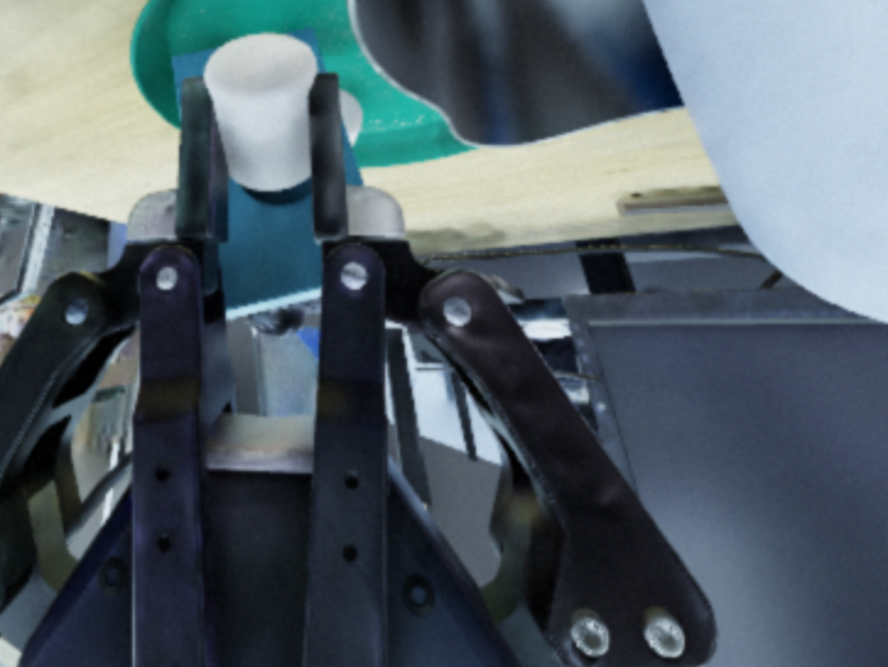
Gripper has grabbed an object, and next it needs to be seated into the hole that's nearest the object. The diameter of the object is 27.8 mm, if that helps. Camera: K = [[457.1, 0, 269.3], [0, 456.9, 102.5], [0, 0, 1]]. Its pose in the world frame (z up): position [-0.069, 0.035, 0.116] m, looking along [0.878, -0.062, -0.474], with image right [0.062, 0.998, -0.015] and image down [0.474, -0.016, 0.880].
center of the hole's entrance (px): x=279, y=159
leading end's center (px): x=272, y=155
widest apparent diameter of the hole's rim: 94 px
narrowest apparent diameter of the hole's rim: 88 px
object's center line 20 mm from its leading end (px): x=265, y=100
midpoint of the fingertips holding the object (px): x=264, y=88
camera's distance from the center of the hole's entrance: 15.4 cm
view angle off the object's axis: 44°
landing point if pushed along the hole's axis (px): x=277, y=182
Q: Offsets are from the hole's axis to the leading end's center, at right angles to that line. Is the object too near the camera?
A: Yes
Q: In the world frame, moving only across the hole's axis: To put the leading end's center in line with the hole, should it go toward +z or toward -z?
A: -z
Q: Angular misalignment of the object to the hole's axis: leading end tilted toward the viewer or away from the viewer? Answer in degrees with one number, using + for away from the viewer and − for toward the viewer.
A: -22
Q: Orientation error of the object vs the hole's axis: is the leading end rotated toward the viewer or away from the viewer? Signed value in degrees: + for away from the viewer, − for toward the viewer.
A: -22
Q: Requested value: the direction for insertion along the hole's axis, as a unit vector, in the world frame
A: [1.00, 0.00, 0.00]
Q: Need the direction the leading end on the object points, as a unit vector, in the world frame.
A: [0.93, 0.05, 0.37]
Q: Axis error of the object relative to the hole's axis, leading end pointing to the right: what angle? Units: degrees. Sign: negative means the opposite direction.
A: 0
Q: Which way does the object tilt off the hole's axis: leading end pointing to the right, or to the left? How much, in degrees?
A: 0°
